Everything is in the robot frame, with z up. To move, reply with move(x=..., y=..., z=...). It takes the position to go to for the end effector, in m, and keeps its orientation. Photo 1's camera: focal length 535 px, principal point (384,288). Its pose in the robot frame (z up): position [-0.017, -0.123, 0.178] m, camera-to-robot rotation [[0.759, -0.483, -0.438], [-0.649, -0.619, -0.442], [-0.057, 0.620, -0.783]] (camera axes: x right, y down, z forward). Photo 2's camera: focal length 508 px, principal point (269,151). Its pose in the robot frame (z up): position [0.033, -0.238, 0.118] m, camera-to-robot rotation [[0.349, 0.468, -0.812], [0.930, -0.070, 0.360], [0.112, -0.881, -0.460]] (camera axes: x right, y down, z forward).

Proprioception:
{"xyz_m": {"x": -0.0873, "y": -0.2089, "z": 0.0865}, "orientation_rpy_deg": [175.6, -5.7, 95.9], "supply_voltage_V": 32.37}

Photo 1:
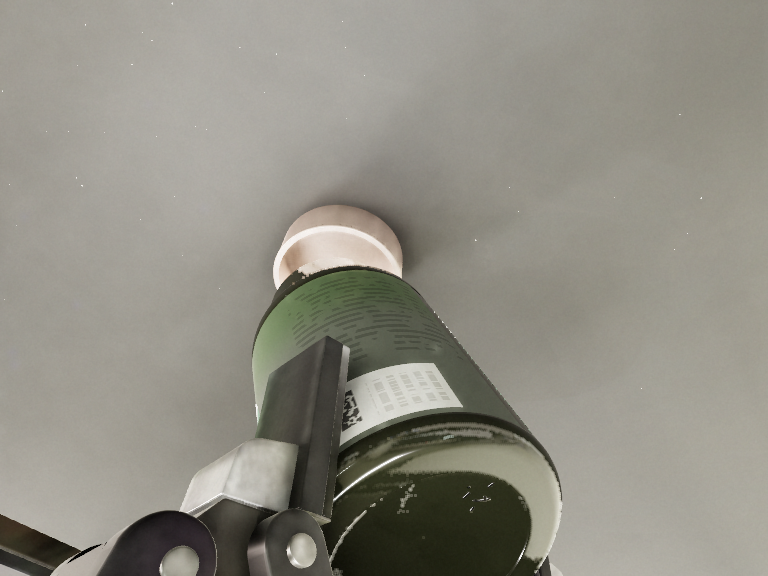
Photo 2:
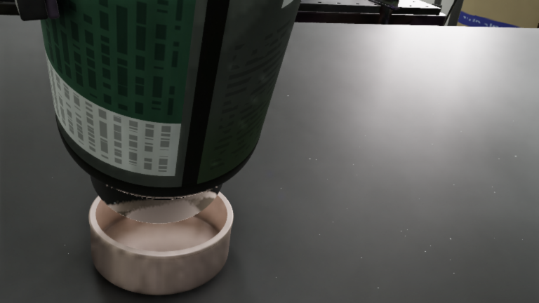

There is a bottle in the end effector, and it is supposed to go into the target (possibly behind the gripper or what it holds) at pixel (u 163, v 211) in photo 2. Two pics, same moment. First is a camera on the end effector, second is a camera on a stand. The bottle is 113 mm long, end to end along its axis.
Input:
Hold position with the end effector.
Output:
move(x=-0.0873, y=-0.2089, z=0.0865)
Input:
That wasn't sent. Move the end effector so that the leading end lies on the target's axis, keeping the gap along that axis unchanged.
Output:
move(x=-0.0859, y=-0.2073, z=0.0865)
